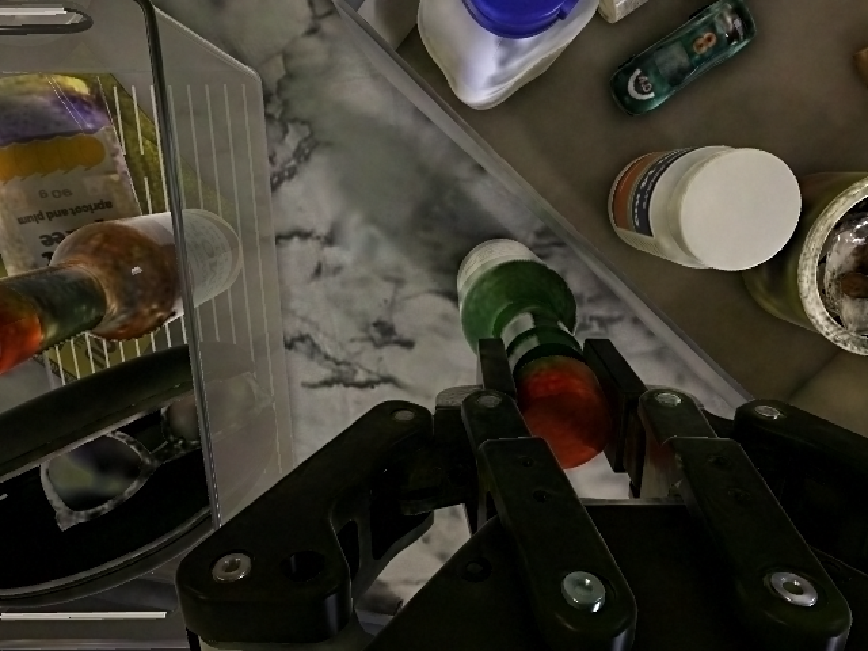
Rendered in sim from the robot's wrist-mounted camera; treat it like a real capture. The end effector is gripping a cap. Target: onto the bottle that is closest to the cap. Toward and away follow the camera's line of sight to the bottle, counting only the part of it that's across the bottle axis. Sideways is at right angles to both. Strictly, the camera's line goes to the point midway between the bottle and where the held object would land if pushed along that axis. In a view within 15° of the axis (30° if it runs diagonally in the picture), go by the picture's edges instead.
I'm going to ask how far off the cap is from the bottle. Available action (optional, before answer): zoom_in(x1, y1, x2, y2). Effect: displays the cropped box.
zoom_in(470, 340, 620, 490)
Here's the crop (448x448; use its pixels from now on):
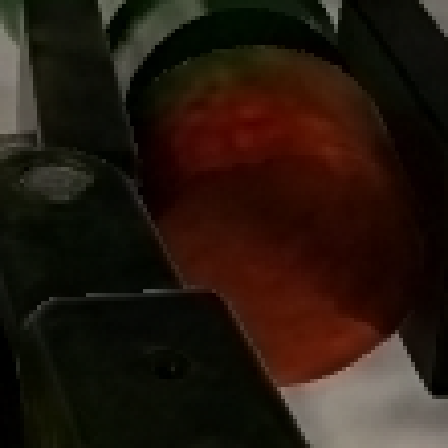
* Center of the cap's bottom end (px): [242, 167]
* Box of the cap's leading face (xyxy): [97, 43, 386, 282]
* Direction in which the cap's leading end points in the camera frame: [-0.01, -0.48, 0.88]
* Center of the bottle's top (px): [241, 123]
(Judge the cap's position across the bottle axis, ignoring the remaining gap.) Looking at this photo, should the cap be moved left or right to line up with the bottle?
It should be moved right.
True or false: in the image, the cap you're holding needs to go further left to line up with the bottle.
False
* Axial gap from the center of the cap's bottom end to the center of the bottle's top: 0.009 m
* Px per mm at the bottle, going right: 10.7
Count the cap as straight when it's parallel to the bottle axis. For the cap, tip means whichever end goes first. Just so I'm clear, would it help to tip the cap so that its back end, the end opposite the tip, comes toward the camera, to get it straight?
Yes
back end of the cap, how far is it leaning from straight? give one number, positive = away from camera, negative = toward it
+14°
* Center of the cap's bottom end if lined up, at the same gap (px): [259, 158]
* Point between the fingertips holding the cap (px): [210, 87]
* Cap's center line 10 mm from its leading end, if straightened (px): [262, 210]
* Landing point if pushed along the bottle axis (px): [225, 132]
